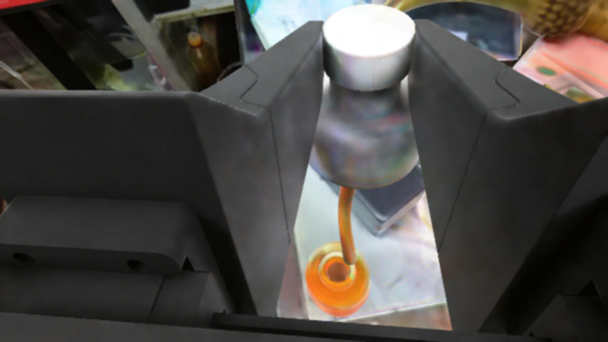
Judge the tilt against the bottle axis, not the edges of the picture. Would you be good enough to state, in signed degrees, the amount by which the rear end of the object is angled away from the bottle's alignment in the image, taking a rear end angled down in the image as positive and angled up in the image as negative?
-16°
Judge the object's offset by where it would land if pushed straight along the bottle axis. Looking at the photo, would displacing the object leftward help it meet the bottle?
Yes
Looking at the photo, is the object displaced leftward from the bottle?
No
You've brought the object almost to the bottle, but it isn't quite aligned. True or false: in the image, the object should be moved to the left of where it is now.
True
